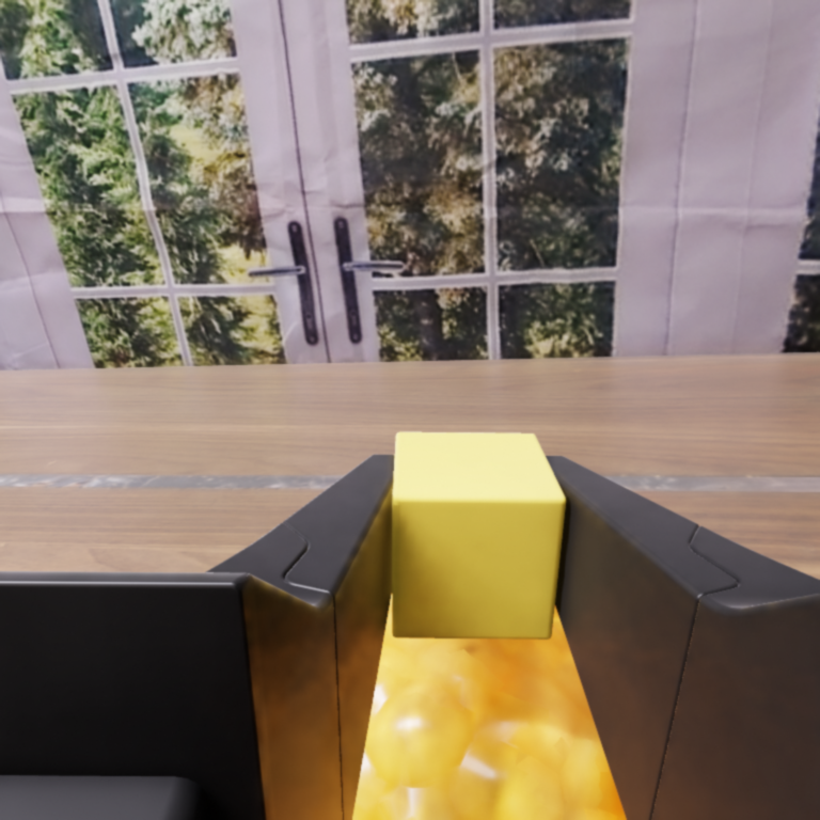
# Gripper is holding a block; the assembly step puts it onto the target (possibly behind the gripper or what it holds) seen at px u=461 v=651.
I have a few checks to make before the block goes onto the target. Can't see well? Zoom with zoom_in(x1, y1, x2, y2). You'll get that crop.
zoom_in(290, 400, 640, 750)
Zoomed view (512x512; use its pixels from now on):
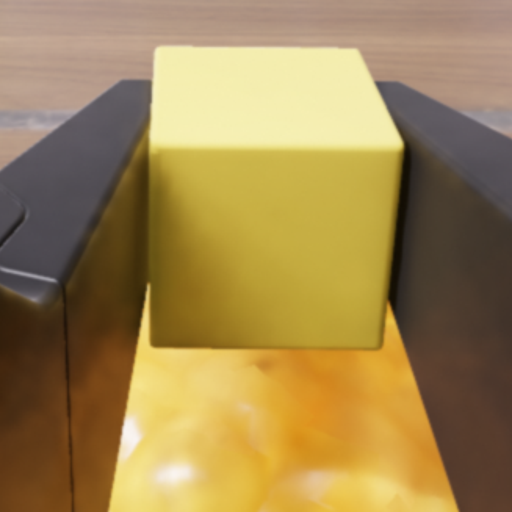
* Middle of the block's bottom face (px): (257, 280)
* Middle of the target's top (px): (251, 368)
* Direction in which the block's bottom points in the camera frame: [-0.01, 0.94, 0.35]
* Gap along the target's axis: 0.0164 m
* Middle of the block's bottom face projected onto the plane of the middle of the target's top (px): (262, 389)
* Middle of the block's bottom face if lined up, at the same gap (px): (245, 261)
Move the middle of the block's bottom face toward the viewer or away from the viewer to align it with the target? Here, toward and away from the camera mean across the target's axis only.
Away
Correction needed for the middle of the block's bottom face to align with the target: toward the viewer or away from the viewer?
Away
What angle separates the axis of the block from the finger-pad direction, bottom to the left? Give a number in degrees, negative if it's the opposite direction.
0.0
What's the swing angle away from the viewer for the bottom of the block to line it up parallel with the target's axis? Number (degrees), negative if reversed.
1.4
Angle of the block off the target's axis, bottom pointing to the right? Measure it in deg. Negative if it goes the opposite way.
-4.7
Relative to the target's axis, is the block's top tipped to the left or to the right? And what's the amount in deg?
Right, 4.7°
